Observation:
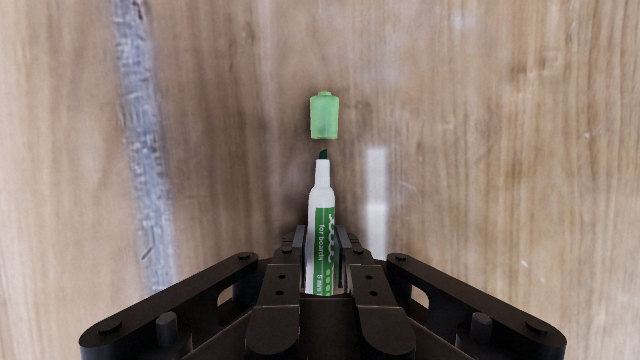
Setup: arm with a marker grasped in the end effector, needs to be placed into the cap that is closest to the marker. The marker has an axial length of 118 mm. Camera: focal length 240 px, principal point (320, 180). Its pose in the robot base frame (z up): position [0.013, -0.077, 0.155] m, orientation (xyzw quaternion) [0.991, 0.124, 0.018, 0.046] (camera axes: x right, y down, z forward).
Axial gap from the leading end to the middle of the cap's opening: 6 mm
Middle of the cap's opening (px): (324, 138)
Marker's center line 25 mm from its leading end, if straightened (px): (323, 189)
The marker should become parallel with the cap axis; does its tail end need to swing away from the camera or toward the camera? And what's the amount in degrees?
1° away
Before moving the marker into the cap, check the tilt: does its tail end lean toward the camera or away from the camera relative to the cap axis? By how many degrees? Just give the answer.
1° toward
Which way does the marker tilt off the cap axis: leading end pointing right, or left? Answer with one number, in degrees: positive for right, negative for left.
+1
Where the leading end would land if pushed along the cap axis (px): (324, 138)
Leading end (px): (324, 148)
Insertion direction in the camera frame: [0.01, -1.00, -0.09]
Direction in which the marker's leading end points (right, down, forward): [0.03, -1.00, -0.08]
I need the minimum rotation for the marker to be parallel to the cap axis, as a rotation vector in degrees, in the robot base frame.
[1, 0, 1]
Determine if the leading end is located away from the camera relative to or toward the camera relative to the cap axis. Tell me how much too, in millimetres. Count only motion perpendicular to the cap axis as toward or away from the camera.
Hard to tell from this view: probably between 14 mm toward and 16 mm away. A closer look or another angle would help.
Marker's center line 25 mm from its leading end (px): (323, 189)
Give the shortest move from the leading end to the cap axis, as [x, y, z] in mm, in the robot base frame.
[-0.5, -0.1, 2.2]
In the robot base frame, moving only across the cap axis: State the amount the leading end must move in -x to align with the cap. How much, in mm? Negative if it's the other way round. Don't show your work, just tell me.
0
